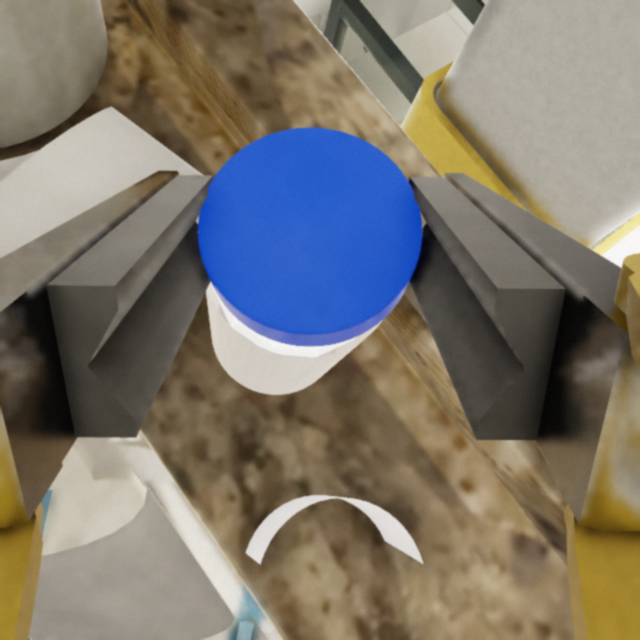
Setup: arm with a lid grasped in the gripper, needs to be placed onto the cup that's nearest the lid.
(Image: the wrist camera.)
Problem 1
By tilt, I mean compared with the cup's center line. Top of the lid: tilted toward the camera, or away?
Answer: Toward
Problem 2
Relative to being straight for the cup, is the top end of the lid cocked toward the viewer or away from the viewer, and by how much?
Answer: Toward the viewer, 6°
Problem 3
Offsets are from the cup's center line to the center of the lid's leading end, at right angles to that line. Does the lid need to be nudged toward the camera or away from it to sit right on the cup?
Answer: Toward it
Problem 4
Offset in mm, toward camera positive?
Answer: -3 mm
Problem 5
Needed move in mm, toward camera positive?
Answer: 3 mm
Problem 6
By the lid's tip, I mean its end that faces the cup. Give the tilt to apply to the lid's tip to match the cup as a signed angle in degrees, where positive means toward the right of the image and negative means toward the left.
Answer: -9°
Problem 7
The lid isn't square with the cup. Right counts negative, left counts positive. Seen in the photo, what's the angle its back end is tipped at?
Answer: 9°
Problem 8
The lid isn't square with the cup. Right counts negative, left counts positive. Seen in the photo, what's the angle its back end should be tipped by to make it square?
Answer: -9°
